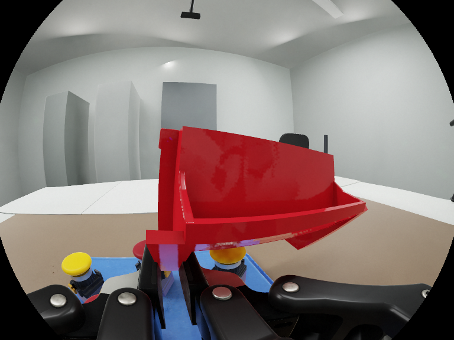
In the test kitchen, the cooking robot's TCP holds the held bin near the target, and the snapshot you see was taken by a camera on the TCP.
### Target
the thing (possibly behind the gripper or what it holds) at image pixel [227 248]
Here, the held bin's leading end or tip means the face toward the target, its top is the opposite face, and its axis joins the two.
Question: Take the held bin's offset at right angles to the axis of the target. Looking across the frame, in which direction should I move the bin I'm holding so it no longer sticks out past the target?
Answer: To the right.
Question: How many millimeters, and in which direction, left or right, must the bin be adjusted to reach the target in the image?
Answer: 10.3 mm, right
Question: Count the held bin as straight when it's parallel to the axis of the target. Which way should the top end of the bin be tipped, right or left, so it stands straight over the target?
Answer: It should be tipped left.
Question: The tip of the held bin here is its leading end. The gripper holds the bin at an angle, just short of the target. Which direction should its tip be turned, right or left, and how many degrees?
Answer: Right, 7.8 degrees
